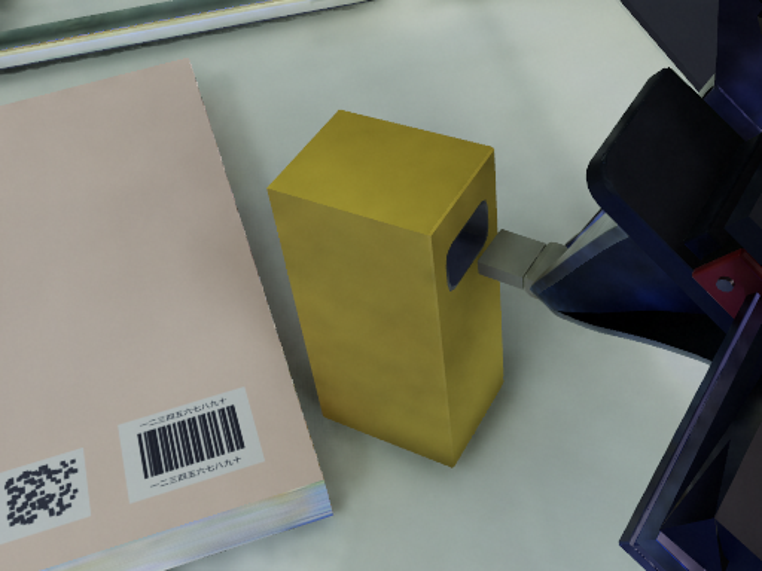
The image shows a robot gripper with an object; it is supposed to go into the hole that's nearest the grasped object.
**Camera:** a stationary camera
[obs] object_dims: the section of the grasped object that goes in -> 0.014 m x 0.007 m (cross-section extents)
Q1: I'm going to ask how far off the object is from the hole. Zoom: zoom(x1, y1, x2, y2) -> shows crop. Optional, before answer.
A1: zoom(420, 150, 570, 300)
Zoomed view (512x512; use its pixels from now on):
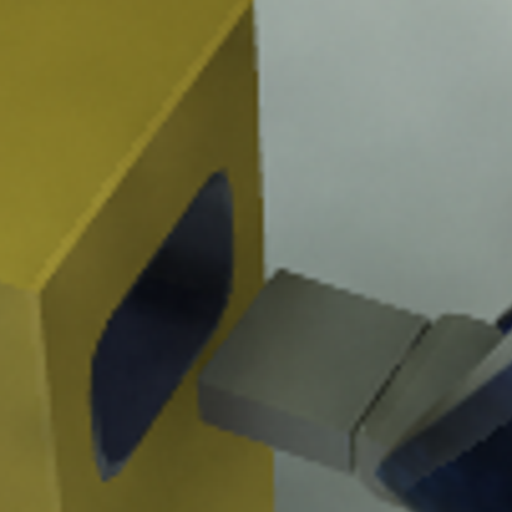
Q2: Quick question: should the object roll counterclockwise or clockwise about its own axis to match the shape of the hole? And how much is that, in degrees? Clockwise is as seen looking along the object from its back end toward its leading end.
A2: clockwise, 3.7 degrees
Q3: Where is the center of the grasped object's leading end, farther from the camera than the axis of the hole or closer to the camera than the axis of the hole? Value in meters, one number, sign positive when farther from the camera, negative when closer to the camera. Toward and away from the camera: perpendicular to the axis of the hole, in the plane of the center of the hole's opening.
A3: 0.0081
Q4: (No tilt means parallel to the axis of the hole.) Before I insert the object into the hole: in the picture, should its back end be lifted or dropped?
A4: Lifted
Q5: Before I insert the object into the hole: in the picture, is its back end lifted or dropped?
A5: Dropped
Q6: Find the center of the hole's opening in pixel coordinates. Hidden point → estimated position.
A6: (164, 324)
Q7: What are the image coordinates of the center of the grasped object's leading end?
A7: (237, 343)
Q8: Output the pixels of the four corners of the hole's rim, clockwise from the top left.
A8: (223, 163), (230, 301), (104, 487), (92, 349)
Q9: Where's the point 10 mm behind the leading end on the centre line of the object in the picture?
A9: (366, 388)
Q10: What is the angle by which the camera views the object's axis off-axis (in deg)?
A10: 67.6 degrees
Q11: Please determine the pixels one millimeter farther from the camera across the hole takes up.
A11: 5.2
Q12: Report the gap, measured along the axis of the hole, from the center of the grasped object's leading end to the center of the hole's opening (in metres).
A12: 0.0025 m
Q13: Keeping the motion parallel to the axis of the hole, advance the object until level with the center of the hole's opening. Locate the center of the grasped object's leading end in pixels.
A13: (204, 333)
